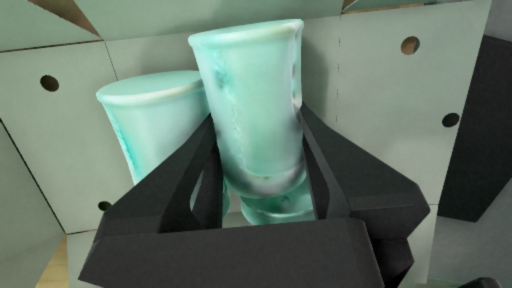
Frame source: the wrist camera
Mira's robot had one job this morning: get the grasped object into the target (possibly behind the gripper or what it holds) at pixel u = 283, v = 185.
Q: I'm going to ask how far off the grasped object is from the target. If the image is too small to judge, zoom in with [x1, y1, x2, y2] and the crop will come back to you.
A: [140, 0, 400, 260]
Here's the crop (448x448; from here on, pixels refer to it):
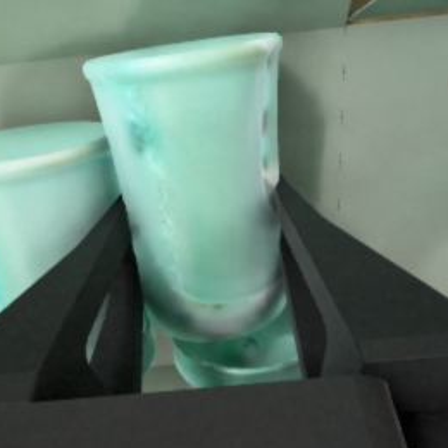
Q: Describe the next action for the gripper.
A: Move the grasped object 9.6 mm right and 2.7 mm towards the camera. Then slide it straight in.
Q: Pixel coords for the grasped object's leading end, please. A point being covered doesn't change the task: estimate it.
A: (215, 296)
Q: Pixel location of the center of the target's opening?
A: (247, 318)
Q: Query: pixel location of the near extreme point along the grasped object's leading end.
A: (217, 341)
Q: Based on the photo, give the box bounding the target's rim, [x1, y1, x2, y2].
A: [176, 281, 321, 367]
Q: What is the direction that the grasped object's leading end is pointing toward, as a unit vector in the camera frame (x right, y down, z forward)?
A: [0.13, 0.88, 0.46]
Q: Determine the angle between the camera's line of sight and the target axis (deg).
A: 54
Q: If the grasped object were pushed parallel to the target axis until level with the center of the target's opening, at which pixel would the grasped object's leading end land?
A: (218, 316)
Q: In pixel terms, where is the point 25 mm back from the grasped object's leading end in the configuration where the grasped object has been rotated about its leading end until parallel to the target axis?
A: (207, 227)
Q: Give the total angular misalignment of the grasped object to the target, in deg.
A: 2
